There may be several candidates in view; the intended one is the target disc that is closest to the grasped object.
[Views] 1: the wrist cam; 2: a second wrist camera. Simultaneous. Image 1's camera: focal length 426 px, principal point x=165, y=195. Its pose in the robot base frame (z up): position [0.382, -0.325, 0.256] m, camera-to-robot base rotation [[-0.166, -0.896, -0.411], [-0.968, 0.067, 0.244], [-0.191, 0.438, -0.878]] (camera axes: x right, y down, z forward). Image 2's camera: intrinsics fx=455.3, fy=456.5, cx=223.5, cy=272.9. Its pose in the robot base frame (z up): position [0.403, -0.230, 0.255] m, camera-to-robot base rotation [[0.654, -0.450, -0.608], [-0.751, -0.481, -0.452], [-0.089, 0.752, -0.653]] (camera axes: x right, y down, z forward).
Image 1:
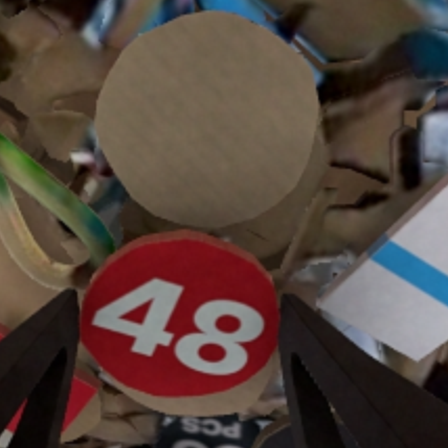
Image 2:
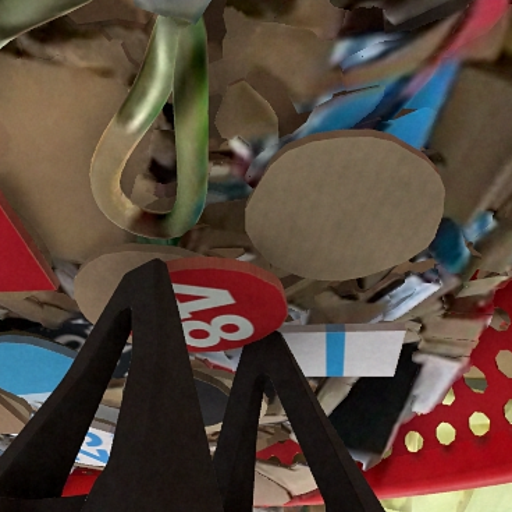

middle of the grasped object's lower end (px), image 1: x=178, y=317
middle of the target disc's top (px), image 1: x=180, y=353
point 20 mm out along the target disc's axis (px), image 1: x=168, y=408
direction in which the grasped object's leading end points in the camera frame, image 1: [0.03, -0.44, 0.90]
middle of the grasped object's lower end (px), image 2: x=200, y=305
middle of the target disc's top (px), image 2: x=157, y=307
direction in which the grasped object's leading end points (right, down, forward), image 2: [-0.02, -0.83, 0.56]
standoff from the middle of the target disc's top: 8 mm
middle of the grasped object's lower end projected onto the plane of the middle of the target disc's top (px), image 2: x=203, y=286
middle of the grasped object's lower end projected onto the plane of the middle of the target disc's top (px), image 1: x=182, y=298

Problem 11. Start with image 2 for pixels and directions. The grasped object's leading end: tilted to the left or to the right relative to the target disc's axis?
left

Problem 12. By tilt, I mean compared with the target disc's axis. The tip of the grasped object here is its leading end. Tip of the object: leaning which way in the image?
Left

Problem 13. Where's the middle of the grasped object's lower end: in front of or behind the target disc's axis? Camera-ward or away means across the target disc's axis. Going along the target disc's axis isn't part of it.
in front

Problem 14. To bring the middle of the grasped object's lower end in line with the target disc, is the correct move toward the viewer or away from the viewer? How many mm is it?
17 mm away

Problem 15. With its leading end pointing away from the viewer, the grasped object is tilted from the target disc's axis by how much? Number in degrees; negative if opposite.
-5
